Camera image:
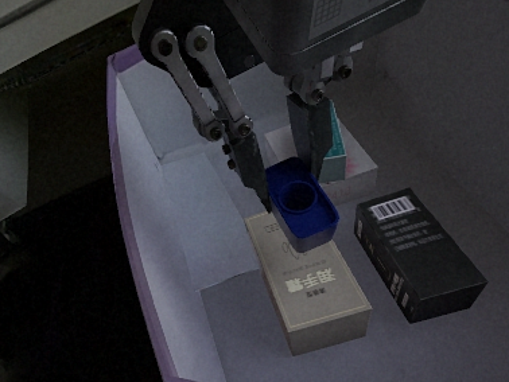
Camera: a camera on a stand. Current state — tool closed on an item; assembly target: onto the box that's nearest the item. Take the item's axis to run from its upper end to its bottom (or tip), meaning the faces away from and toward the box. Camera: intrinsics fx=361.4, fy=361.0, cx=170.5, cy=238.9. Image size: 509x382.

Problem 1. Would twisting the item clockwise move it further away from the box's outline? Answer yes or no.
No
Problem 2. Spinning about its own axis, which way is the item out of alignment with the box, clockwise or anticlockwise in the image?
It's out anticlockwise.
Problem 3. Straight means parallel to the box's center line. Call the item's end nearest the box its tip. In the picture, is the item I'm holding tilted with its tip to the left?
Yes
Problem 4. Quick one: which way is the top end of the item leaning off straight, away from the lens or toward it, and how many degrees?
Toward the lens, 11.0°
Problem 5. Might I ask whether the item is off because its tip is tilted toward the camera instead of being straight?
No
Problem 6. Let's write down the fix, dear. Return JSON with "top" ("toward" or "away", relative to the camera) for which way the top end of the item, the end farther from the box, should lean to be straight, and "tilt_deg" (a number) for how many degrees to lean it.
{"top": "away", "tilt_deg": 11.0}
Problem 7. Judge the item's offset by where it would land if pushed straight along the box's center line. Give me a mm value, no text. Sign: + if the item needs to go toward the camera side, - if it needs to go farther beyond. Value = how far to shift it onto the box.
4
